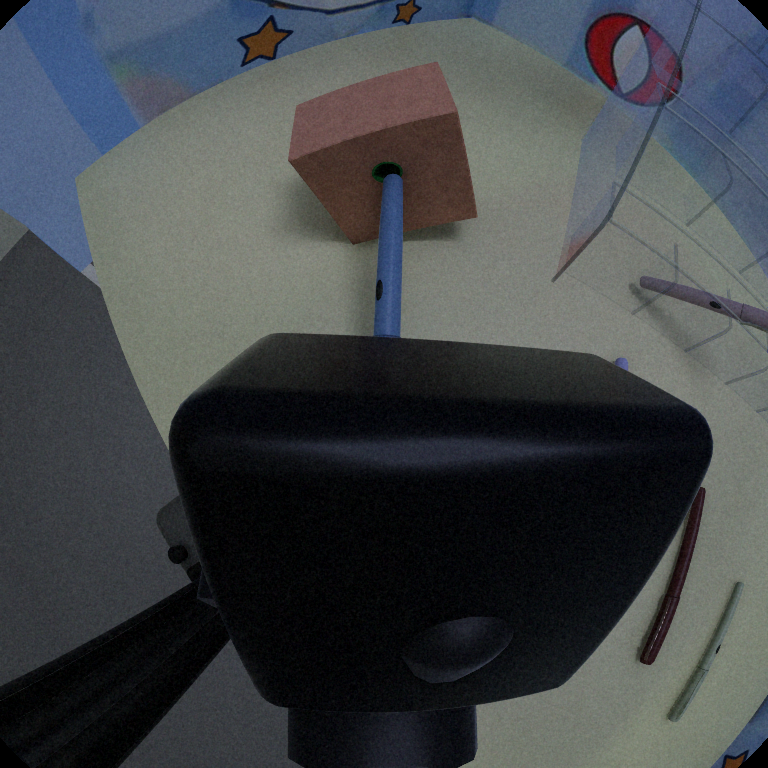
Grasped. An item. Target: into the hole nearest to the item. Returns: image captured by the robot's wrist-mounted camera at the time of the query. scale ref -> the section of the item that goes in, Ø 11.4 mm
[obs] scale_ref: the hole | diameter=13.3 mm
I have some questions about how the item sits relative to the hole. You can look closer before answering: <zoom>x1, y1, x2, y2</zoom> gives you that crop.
<zoom>340, 120, 460, 240</zoom>
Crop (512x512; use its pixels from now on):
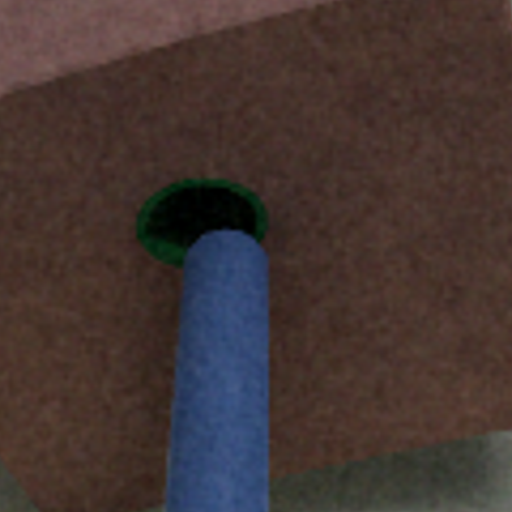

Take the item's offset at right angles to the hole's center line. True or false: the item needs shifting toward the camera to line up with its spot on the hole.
True

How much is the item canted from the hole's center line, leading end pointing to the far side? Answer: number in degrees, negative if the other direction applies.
-10

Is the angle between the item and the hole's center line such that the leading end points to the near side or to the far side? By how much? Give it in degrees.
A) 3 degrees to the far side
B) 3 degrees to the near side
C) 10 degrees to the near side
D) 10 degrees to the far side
C

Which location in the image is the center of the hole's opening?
(202, 224)

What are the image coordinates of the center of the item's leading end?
(227, 247)

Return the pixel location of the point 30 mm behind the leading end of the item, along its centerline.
(218, 458)

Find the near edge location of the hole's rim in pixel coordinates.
(197, 185)

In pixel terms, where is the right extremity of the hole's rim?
(257, 218)

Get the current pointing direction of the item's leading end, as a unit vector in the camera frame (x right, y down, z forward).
[0.04, -1.00, 0.04]

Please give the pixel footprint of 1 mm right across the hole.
8.3

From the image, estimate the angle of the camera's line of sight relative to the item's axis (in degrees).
55 degrees

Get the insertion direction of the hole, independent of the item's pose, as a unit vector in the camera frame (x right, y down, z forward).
[-0.07, -0.97, 0.23]

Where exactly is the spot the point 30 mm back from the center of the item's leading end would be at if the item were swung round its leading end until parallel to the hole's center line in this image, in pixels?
(249, 431)
